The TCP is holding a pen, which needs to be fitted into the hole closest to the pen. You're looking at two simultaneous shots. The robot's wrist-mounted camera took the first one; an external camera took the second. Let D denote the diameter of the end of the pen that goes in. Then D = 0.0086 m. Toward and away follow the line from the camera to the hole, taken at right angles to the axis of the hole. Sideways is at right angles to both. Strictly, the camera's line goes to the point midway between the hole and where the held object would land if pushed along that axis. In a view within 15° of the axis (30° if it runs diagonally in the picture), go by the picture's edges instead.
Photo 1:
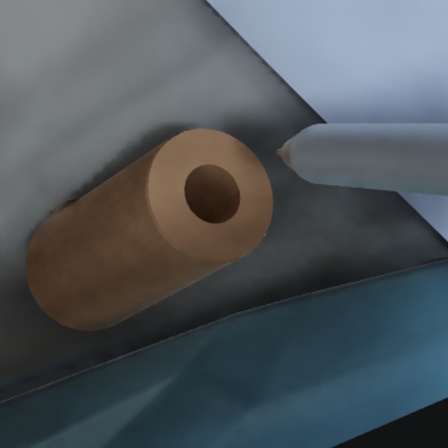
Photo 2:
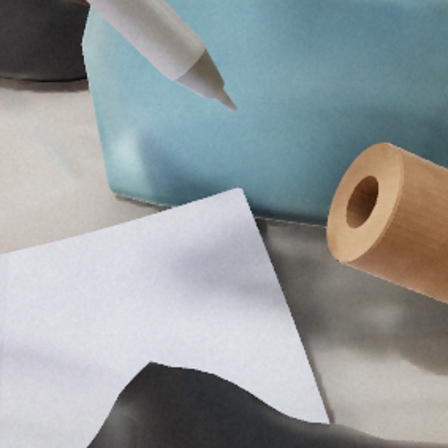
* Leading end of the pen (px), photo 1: (278, 151)
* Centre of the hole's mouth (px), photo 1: (212, 193)
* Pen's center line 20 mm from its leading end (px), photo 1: (346, 155)
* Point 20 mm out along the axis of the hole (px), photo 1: (278, 154)
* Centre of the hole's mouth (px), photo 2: (362, 202)
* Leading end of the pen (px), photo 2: (235, 109)
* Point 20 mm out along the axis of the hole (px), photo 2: (266, 162)
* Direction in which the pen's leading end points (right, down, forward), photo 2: [0.68, 0.64, 0.36]
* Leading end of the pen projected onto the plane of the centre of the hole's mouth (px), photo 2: (388, 175)
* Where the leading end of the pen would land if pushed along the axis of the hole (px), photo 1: (175, 214)
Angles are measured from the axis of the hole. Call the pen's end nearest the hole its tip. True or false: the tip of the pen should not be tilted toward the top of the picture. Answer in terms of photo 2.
False
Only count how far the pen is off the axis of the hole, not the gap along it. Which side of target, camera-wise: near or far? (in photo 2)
Near.
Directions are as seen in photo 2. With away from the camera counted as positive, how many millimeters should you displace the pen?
5.0 mm
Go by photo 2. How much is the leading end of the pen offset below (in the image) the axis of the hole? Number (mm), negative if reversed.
-6.1
